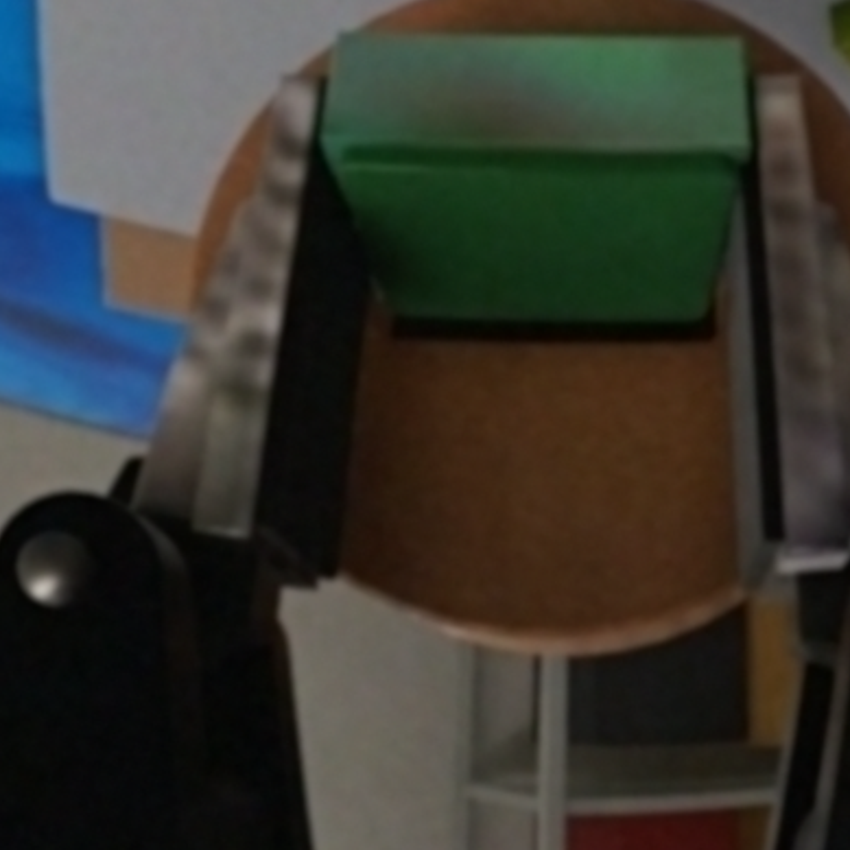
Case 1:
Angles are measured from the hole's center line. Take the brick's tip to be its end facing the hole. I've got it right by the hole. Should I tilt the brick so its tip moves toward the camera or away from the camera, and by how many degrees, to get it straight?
Tip away from the camera, 2°

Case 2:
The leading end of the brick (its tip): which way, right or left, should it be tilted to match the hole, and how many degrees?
Right, 3°

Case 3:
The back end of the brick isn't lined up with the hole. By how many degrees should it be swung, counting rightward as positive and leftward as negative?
-3°

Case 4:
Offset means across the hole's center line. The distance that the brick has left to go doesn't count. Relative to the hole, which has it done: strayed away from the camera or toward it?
toward

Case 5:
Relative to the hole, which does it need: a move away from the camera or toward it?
away
